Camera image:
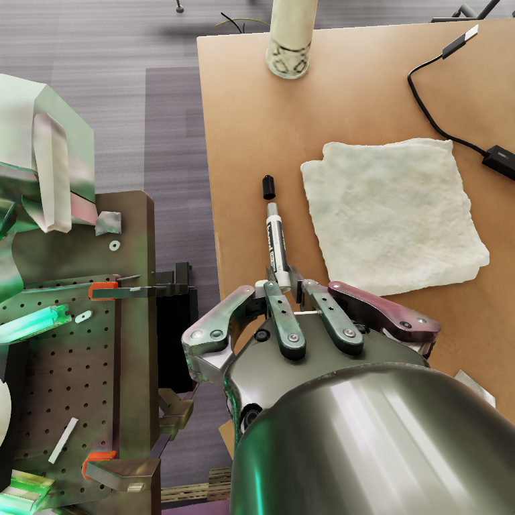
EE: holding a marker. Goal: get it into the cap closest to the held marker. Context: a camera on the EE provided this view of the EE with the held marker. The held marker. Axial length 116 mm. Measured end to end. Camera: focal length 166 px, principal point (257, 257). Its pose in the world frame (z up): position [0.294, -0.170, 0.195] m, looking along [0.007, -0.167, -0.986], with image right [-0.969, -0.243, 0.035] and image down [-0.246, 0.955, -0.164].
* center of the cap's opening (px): (269, 196)
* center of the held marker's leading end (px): (271, 206)
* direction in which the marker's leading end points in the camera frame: [-0.05, -0.86, 0.50]
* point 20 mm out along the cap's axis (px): (270, 210)
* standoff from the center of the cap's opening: 14.3 mm
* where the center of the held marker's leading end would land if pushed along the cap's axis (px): (271, 196)
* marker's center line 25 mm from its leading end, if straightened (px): (273, 224)
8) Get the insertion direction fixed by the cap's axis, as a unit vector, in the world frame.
[0.31, -0.95, 0.00]
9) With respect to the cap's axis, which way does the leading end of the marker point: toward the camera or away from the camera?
away
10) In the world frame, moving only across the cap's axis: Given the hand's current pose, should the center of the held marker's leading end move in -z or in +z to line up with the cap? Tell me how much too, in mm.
Unclear from this view: somewhere between 7.0 mm -z and 4.0 mm +z. A closer look or another angle would help.
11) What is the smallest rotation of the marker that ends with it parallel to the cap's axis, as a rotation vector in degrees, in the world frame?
[-20, -6, 2]
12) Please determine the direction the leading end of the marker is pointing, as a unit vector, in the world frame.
[0.26, -0.90, -0.36]
